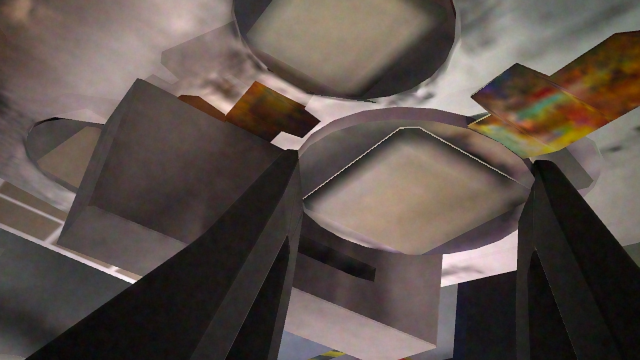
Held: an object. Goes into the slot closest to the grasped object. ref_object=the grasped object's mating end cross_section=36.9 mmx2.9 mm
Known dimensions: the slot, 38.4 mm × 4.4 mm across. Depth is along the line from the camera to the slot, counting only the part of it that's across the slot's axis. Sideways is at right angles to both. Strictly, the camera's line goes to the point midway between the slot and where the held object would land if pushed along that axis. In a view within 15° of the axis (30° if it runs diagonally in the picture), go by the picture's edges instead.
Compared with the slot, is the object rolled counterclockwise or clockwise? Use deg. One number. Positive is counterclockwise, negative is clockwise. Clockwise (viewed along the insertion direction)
0.4

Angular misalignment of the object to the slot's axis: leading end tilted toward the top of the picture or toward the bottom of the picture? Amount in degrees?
1.1 degrees down

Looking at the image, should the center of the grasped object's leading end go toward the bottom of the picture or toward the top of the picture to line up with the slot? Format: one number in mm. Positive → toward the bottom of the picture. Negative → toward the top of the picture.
-1.6

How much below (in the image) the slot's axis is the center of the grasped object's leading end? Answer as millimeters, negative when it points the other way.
1.6

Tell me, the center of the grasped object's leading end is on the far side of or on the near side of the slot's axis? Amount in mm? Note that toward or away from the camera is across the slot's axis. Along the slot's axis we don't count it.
8.3 mm to the near side

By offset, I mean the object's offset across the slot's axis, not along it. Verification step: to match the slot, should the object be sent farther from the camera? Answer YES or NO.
YES

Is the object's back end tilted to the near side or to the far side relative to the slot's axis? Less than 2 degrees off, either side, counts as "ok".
ok

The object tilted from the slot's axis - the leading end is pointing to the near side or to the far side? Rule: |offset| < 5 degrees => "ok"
ok
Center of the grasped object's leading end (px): (345, 233)
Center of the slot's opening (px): (307, 246)
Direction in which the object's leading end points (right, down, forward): [-0.51, 0.39, 0.76]
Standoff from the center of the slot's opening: 23.2 mm
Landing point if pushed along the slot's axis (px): (285, 268)
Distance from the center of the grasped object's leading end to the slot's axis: 8.5 mm
